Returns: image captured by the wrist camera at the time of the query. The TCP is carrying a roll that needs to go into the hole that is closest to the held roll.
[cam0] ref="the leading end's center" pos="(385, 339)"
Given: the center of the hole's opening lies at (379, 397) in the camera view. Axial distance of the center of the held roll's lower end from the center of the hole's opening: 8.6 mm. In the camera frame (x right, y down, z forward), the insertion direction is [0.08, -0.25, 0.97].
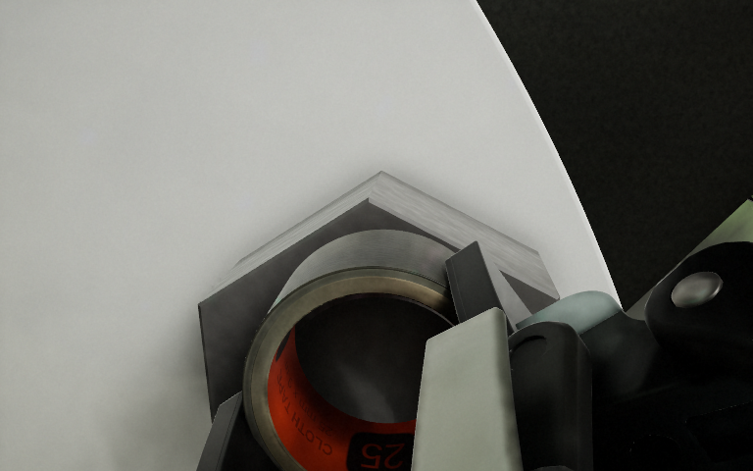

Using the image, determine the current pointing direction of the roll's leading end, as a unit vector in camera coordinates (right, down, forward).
[0.07, -0.24, 0.97]
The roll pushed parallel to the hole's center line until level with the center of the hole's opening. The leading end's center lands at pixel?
(388, 323)
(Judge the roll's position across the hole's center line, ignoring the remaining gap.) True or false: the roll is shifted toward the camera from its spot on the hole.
True
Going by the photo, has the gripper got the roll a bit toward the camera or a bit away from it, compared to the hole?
A bit toward the camera, 17.4 mm.
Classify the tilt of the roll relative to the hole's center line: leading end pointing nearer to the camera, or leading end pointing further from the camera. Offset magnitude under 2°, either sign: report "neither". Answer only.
neither
